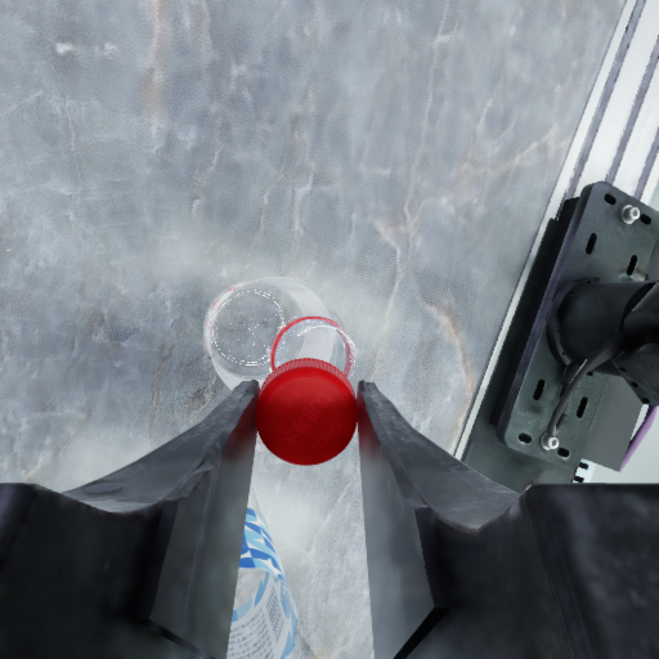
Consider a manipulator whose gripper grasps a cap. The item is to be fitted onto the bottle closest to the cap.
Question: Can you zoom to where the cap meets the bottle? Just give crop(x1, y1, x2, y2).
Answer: crop(150, 260, 420, 530)
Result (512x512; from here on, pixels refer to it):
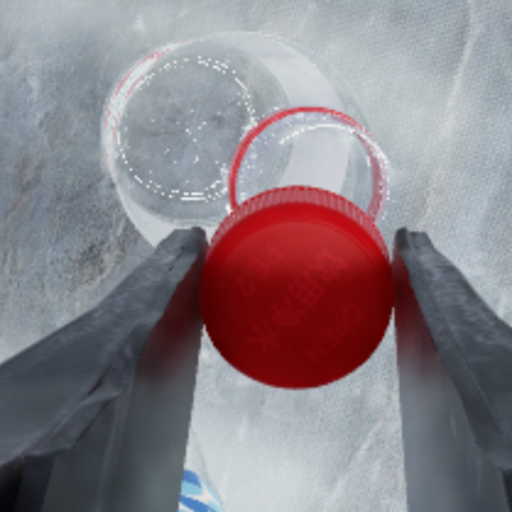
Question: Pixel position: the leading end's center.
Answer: [297, 277]
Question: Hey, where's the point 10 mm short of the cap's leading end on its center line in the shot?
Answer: [296, 298]
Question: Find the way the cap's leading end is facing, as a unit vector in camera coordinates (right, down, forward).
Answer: [-0.04, -0.15, 0.99]
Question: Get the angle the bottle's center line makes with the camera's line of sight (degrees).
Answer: 17.1
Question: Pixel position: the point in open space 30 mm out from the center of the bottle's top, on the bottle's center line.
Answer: [386, 223]
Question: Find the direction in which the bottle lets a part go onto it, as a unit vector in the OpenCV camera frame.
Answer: [-0.28, -0.07, 0.96]
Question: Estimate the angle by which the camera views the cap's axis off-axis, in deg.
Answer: 17.0
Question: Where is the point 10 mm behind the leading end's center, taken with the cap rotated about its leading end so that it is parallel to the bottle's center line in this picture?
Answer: [314, 292]
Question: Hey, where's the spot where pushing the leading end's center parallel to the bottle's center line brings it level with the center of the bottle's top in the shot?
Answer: [281, 262]
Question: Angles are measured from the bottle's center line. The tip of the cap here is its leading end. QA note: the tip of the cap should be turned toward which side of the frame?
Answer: Left
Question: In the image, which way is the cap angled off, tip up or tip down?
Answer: Tip up
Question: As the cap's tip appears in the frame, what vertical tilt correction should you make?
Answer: Tip tilted down
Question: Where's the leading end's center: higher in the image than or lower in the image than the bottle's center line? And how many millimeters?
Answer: 11 mm lower
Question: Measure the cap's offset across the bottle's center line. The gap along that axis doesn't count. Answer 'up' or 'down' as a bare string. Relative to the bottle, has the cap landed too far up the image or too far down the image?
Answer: down
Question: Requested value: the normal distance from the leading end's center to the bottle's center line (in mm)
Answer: 13
